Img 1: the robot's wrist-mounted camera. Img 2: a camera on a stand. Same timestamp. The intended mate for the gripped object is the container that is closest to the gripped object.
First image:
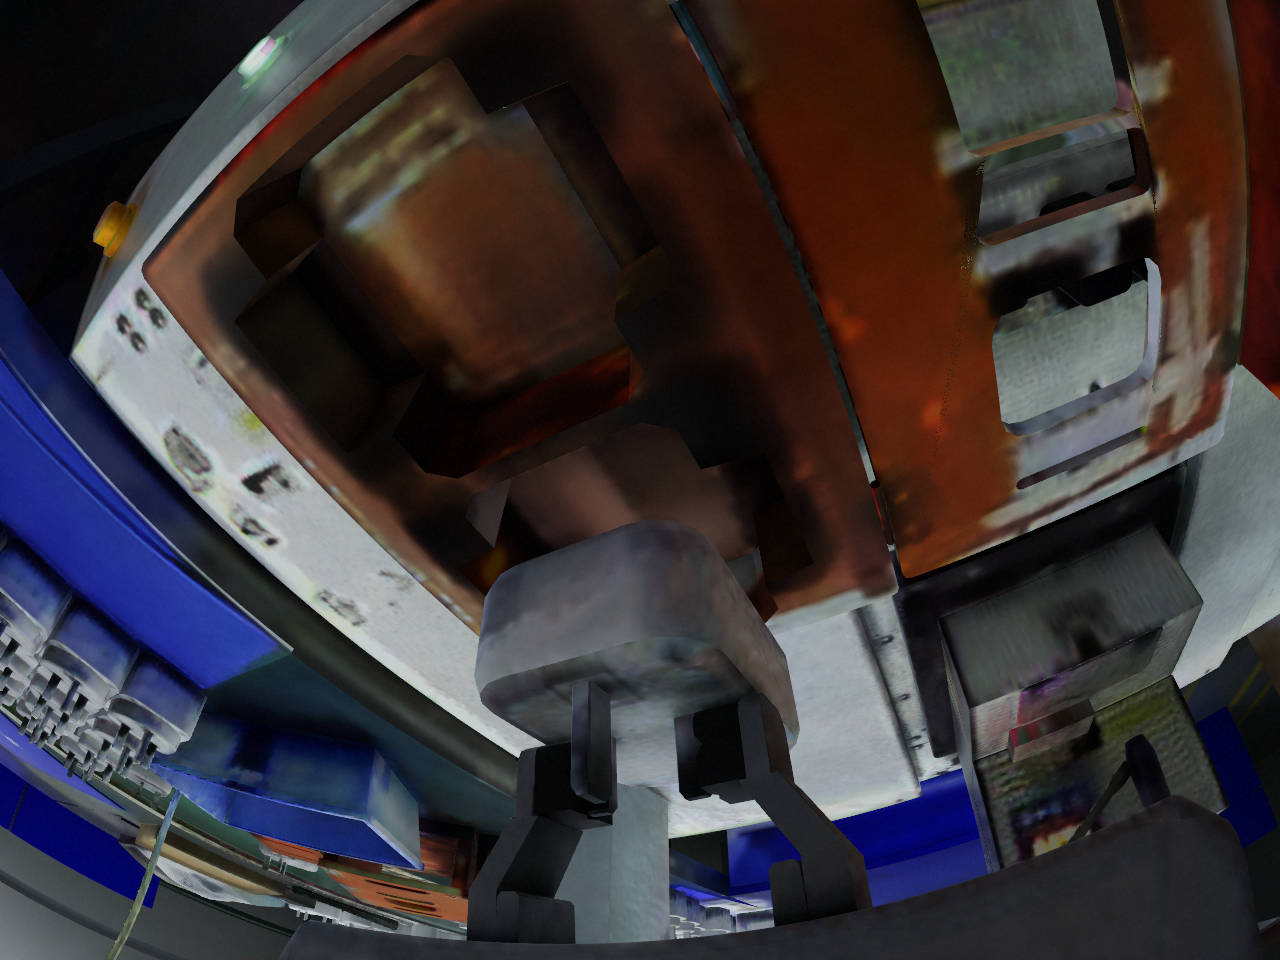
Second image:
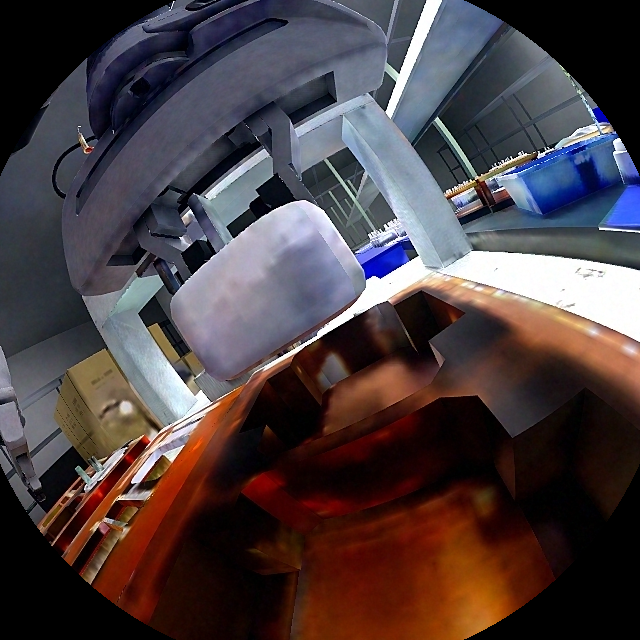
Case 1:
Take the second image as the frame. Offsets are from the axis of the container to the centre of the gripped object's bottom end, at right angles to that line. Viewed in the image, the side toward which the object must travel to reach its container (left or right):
Right

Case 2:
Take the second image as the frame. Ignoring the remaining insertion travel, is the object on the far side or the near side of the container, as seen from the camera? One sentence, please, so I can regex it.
It is on the far side.

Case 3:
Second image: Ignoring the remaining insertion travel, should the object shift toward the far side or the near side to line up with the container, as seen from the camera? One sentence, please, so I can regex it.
It should shift toward the near side.

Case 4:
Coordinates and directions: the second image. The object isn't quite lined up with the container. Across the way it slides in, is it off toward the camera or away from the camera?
away

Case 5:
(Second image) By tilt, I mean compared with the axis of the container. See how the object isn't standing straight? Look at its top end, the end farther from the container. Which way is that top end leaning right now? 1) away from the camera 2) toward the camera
1
